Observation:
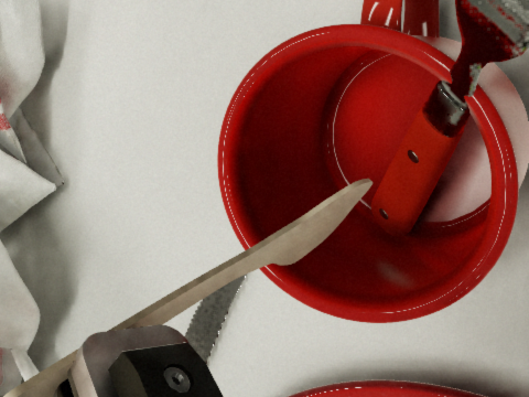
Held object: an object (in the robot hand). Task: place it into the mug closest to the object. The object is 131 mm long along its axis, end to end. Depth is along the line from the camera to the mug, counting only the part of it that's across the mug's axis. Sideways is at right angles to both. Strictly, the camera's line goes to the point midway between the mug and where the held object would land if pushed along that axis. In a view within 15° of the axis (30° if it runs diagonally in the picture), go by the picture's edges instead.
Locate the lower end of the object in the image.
(353, 204)

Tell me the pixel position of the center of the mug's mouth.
(348, 179)

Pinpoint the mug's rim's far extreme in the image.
(248, 239)

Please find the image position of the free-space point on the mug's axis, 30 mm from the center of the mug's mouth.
(308, 201)

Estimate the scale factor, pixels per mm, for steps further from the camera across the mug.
3.1

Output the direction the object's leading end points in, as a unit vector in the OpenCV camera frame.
[0.62, -0.18, 0.76]

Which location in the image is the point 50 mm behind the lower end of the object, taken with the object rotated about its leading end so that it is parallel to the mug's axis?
(280, 249)

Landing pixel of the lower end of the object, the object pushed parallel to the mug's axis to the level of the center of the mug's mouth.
(357, 201)

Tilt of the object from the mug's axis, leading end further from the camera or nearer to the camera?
nearer
